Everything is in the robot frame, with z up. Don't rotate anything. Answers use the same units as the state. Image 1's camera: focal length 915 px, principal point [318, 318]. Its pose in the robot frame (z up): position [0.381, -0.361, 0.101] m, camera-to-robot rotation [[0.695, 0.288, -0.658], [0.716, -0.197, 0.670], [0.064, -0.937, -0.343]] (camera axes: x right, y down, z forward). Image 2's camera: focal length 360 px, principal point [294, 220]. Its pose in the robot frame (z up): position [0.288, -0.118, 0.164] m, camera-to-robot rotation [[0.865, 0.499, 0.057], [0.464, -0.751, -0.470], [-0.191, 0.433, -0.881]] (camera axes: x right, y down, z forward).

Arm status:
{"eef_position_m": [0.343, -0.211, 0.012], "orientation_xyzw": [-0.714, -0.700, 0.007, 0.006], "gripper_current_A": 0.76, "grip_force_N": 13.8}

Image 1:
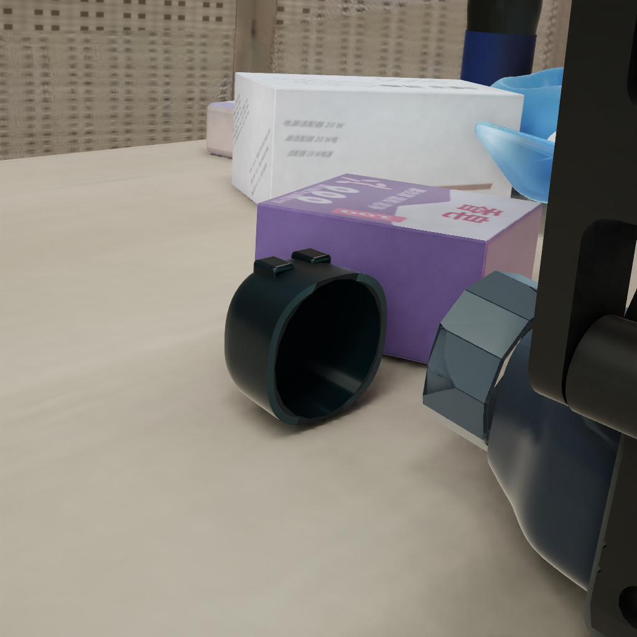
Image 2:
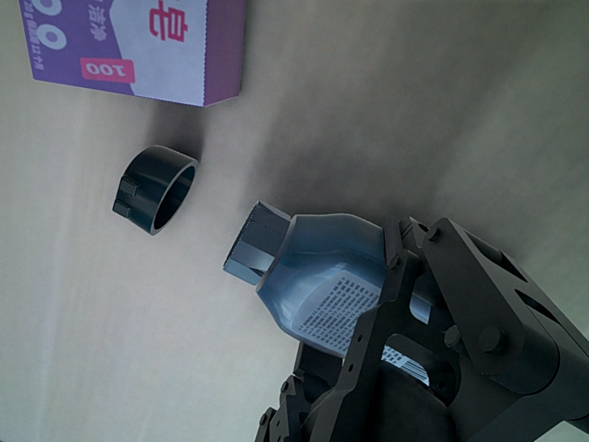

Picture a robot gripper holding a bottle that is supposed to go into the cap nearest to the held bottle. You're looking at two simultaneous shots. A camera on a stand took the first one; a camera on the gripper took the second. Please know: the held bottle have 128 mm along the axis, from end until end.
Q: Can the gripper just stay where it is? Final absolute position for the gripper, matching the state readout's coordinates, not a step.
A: [0.343, -0.211, 0.012]
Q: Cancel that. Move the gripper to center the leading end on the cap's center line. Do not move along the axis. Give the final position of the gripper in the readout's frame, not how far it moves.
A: [0.343, -0.218, 0.001]
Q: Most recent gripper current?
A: 0.76 A
